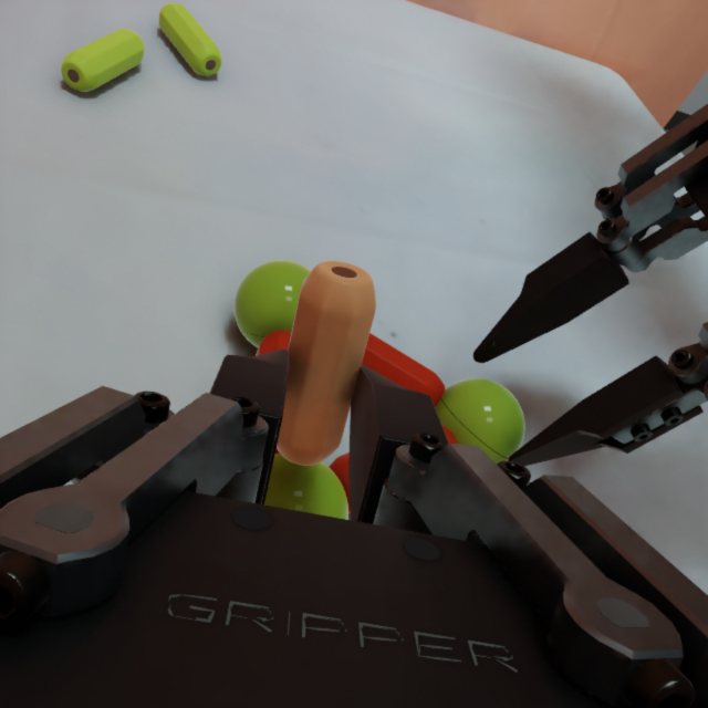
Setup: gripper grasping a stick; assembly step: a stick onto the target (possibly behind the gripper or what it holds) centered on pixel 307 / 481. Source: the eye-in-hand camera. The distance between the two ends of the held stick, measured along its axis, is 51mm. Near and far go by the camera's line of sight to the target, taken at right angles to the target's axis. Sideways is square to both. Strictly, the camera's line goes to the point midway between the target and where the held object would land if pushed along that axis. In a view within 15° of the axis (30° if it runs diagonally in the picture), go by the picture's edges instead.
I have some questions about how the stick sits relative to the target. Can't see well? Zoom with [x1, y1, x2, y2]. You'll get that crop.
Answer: [150, 270, 500, 620]
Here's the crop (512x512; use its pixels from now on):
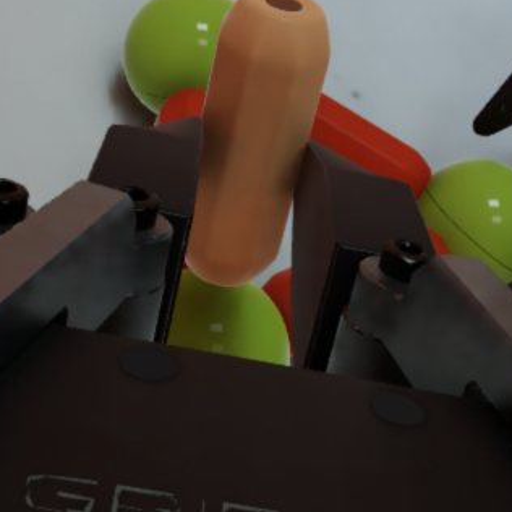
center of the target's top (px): (229, 310)
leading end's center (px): (222, 265)
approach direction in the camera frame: [-0.35, 0.64, 0.69]
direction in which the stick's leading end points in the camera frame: [-0.22, 0.87, 0.44]
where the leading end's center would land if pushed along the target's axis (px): (200, 305)
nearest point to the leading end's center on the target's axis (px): (252, 271)
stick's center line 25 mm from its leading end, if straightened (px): (268, 181)
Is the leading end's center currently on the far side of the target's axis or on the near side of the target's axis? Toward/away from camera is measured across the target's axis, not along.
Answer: near side
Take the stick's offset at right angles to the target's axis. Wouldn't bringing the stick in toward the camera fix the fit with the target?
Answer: No
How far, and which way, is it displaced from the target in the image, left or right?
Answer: 5.2 mm left
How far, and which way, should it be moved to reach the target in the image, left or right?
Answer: 5.2 mm right
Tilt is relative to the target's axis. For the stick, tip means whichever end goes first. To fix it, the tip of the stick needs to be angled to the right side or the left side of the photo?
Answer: It needs to be angled to the left side.
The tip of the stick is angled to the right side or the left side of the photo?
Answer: It is angled to the right side.
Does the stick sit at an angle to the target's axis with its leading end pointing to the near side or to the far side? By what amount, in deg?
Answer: 15.9 degrees to the near side
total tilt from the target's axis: 20.7 degrees
